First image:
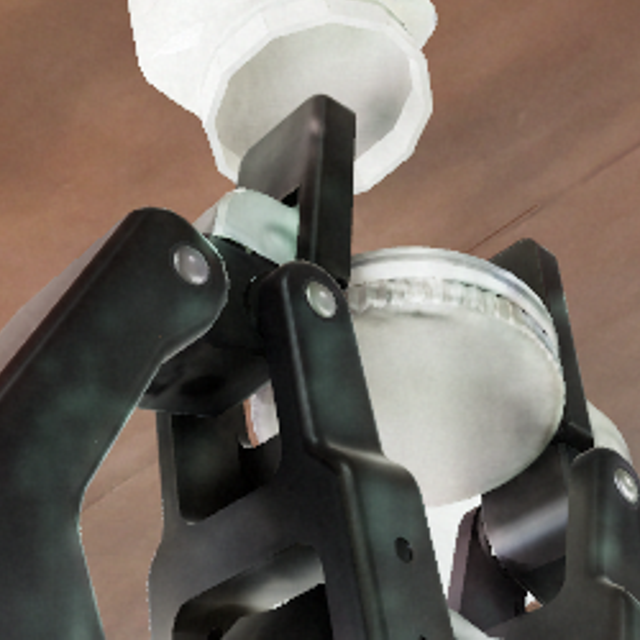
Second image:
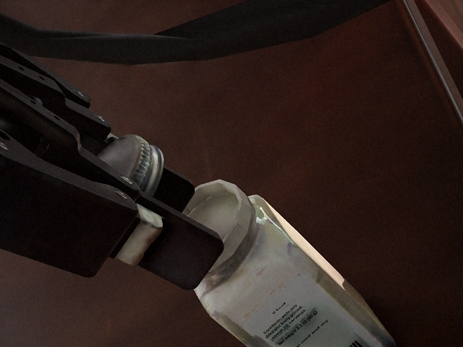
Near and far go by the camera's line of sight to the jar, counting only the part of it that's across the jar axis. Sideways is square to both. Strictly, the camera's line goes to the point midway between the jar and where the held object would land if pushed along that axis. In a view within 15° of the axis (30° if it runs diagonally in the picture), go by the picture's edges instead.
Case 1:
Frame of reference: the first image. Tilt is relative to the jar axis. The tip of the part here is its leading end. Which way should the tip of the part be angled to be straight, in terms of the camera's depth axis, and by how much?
Toward the camera, 6°

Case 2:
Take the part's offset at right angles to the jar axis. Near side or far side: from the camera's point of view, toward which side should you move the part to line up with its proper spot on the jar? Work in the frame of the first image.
Near side

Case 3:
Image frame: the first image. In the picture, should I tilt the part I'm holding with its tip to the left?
Yes

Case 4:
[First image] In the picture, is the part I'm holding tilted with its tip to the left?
No
